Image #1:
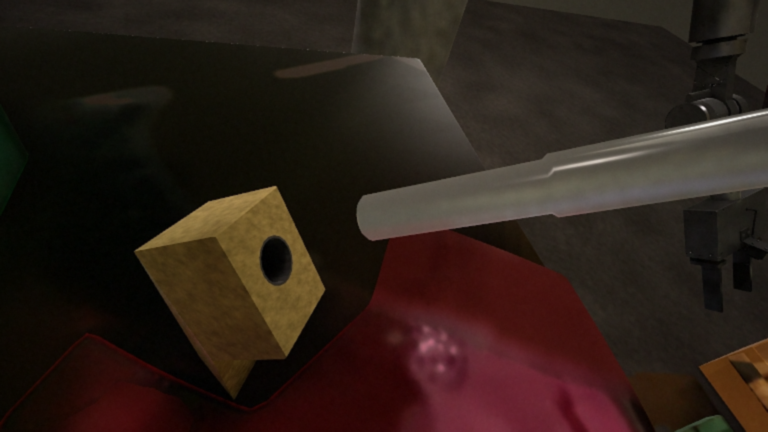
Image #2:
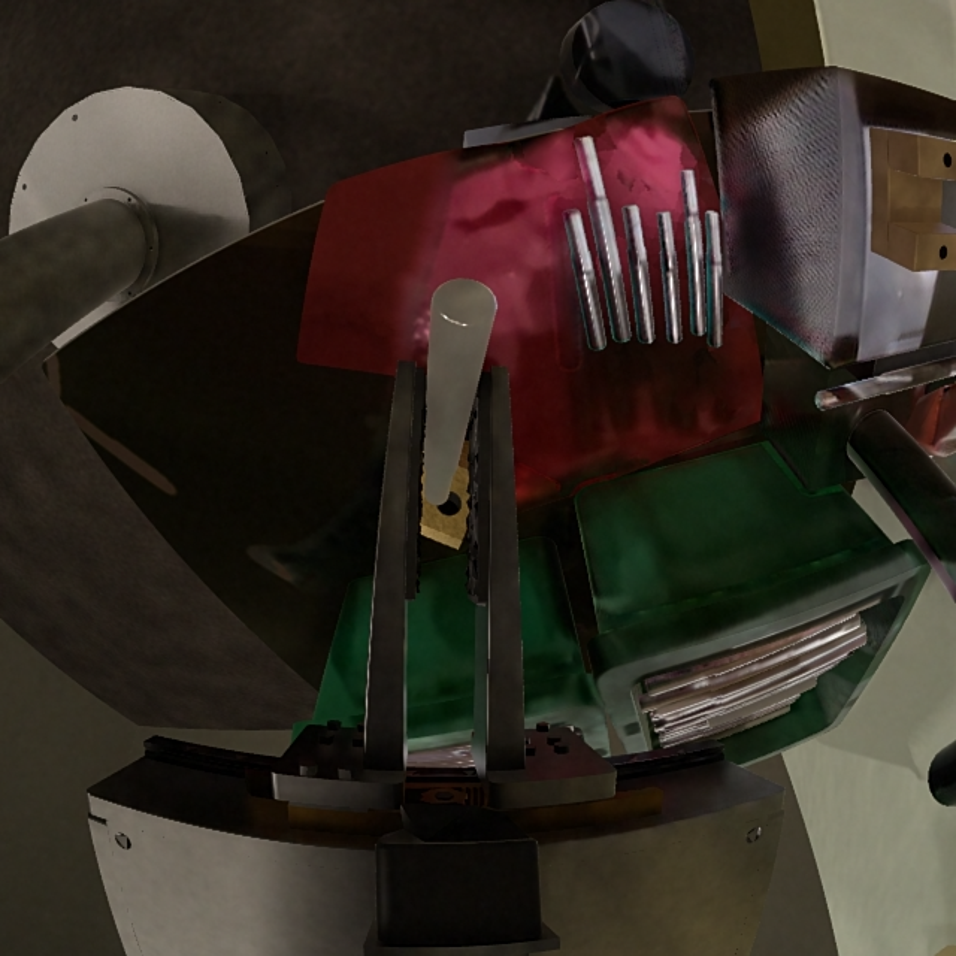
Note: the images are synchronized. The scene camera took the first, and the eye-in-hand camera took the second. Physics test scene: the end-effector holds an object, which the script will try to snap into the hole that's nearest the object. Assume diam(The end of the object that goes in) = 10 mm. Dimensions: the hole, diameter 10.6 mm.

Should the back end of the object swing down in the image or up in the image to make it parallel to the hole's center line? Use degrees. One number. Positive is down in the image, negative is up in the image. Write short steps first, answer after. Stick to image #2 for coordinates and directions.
Leading end at (436, 494)
50 mm back along its center line: (442, 450)
If it were straight, that would be at (442, 449)
The difference has a component of 0.6 px down in the image
At about 3.02 px/mm, that's 0.6 / 3.02 = 0.2 mm
Its back end leans asin(0.2 / 50) = 0° that way
Answer: 0
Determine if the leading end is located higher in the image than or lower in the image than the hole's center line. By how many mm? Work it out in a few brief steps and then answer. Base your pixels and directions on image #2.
Leading end at (436, 494), hole at (449, 503)
Gap along the axis ≈ 22.2 mm
Pushed straight in, it lands at (434, 507)
Its miss has a component of 4.3 px down in the image
Scale that way ≈ 2.15 px/mm
Offset = 4.3 / 2.15 = 2.0 mm
Answer: Lower, 2.0 mm
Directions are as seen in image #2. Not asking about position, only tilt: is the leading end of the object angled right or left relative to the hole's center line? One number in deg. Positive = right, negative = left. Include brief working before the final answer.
Leading end at (436, 494)
50 mm back along its center line: (442, 450)
If it were straight, that would be at (442, 449)
The difference has a component of 0.3 px right
At about 3.23 px/mm, that's 0.3 / 3.23 = 0.1 mm
Its back end leans asin(0.1 / 50) = 0° that way
Answer: 0
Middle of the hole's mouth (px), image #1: (277, 260)
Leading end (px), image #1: (364, 218)
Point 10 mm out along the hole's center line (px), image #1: (314, 255)
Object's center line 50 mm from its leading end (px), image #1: (637, 170)
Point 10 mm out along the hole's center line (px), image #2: (450, 497)
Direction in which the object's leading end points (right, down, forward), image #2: [-0.12, 0.30, 0.95]
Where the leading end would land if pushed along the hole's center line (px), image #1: (280, 233)
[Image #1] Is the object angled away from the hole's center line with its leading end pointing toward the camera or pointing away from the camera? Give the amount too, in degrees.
0 degrees
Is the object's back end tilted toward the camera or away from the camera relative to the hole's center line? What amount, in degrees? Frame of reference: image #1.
0 degrees
